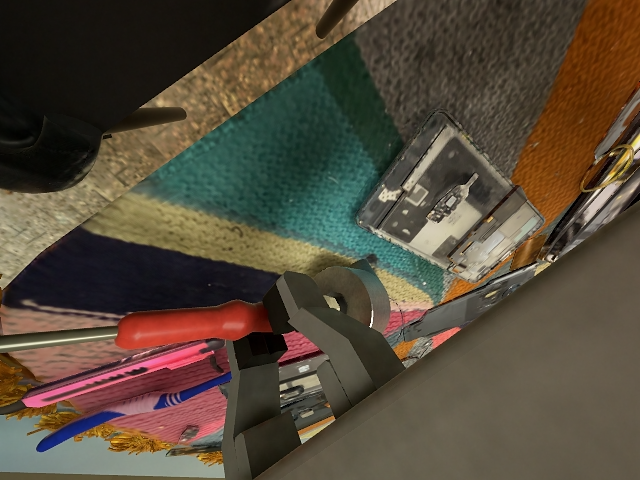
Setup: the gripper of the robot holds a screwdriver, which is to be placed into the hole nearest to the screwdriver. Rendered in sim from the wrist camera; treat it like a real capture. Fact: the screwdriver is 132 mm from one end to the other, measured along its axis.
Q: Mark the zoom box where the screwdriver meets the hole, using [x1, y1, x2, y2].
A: [290, 250, 390, 350]
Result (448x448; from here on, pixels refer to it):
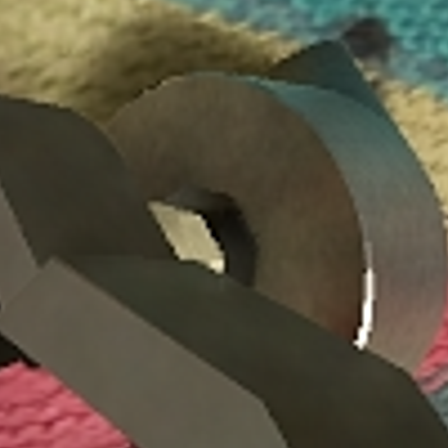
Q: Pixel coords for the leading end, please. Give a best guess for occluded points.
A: (173, 266)
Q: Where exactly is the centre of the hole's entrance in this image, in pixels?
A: (198, 255)
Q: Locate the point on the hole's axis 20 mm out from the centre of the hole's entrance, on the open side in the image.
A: (102, 267)
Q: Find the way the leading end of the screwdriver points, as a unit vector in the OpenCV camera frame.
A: [0.58, 0.20, 0.79]
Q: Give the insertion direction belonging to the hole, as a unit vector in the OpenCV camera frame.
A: [0.62, 0.18, 0.76]
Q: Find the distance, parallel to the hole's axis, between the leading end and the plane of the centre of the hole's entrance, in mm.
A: 5.8 mm
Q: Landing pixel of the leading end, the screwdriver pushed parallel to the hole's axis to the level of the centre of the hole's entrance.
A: (198, 263)
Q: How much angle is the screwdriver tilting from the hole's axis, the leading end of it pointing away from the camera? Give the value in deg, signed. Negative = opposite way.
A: 3
